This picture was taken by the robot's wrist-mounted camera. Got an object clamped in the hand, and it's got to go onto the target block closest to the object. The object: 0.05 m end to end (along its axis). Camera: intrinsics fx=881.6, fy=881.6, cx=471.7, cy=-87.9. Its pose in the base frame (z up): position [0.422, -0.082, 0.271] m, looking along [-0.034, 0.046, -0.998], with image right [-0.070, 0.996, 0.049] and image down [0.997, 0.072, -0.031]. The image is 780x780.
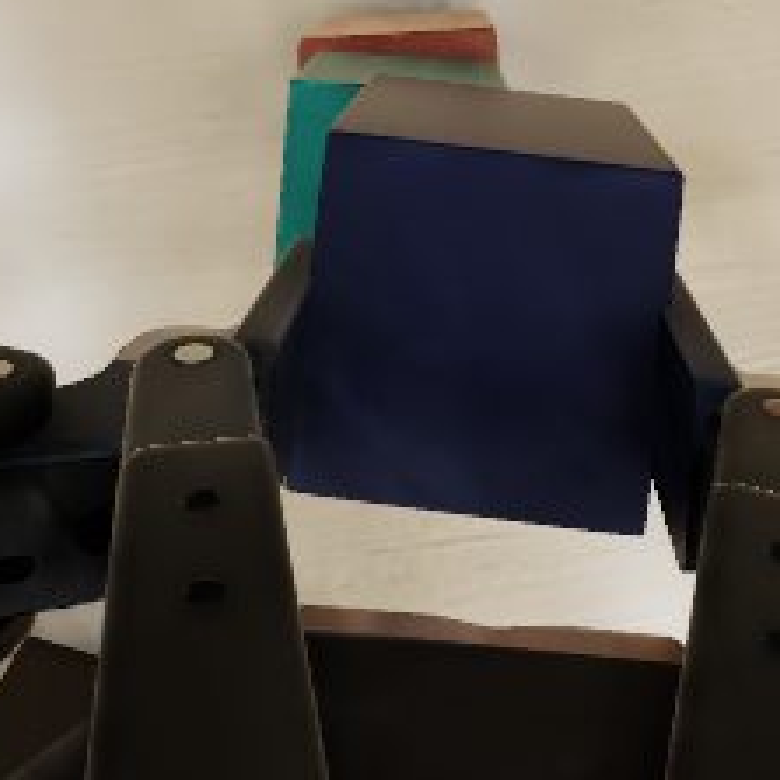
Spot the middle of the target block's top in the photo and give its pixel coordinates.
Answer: (397, 200)
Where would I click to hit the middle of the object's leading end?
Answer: (484, 215)
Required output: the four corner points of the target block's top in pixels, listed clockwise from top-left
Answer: (286, 78), (521, 93), (506, 322), (269, 310)
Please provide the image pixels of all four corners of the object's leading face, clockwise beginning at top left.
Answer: (372, 72), (627, 103), (598, 360), (341, 328)
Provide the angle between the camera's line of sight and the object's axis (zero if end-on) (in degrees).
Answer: 17
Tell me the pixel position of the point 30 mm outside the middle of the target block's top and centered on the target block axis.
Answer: (390, 255)
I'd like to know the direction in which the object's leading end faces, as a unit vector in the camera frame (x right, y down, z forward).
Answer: [0.01, 0.03, 1.00]
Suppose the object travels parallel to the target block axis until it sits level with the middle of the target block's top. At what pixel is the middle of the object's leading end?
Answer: (483, 209)
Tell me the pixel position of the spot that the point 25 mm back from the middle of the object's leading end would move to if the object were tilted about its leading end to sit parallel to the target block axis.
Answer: (494, 263)
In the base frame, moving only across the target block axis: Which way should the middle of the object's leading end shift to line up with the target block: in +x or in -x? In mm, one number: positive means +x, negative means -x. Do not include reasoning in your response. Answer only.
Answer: -1
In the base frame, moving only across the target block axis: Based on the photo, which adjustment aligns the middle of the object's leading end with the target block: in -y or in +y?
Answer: -y
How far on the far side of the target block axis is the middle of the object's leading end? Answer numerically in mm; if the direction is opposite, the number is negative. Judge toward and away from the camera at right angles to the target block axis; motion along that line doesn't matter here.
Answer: 3
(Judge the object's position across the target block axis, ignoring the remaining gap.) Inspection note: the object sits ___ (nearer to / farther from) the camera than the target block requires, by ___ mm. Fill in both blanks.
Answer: Farther from, 3 mm
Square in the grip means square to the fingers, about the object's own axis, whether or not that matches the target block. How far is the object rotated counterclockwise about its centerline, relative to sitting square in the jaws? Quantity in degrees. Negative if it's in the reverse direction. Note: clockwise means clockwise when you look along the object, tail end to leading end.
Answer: -2
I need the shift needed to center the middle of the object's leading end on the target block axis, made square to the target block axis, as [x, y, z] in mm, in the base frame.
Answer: [-0.7, -17.0, 0.0]
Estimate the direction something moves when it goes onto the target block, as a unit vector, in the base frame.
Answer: [0.00, 0.00, -1.00]
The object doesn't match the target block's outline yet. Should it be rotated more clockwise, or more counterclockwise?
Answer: It should be rotated more counterclockwise.
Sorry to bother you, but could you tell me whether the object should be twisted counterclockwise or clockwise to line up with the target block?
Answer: Counterclockwise
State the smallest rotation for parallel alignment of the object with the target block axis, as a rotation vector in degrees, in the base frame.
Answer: [-3, 0, 0]
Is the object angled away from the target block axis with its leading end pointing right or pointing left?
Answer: Right
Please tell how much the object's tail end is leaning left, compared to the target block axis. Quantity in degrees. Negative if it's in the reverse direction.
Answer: 3
